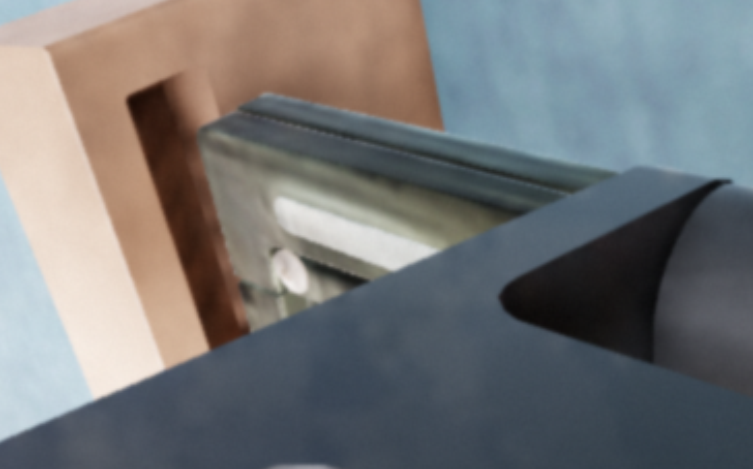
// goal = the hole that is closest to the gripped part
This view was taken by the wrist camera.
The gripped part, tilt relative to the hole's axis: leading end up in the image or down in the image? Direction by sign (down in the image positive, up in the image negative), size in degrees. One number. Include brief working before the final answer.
Leading end at (269, 258)
10 mm back along its center line: (307, 272)
If it were straight, that would be at (312, 266)
The difference has a component of 7.2 px down in the image
At about 5.98 px/mm, that's 7.2 / 5.98 = 1.2 mm
Its tail end leans asin(1.2 / 10) = 7° that way, so its leading end points up in the image
Answer: -7

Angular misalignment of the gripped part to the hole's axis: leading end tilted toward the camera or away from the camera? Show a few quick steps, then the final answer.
Leading end at (269, 258)
10 mm back along its center line: (307, 272)
If it were straight, that would be at (312, 266)
The difference has a component of 3.0 px toward the camera
At about 4.08 px/mm, that's 3.0 / 4.08 = 0.7 mm
Its tail end leans asin(0.7 / 10) = 4° that way, so its leading end points away from the camera
Answer: away

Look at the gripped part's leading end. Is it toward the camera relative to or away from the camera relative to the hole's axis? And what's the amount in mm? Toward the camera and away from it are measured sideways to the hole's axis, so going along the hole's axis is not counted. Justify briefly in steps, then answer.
Leading end at (269, 258), hole at (216, 239)
Gap along the axis ≈ 5.3 mm
Pushed straight in, it lands at (247, 254)
Its miss has a component of 34.0 px away from the camera
Scale that way ≈ 4.34 px/mm
Offset = 34.0 / 4.34 = 7.8 mm
Answer: 7.8 mm away
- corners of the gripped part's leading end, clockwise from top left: (189, 125), (267, 90), (333, 365), (271, 409)
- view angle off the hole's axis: 43°
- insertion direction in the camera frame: [-0.83, -0.15, 0.54]
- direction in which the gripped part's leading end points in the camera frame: [-0.76, -0.26, 0.60]
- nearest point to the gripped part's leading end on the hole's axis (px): (237, 242)
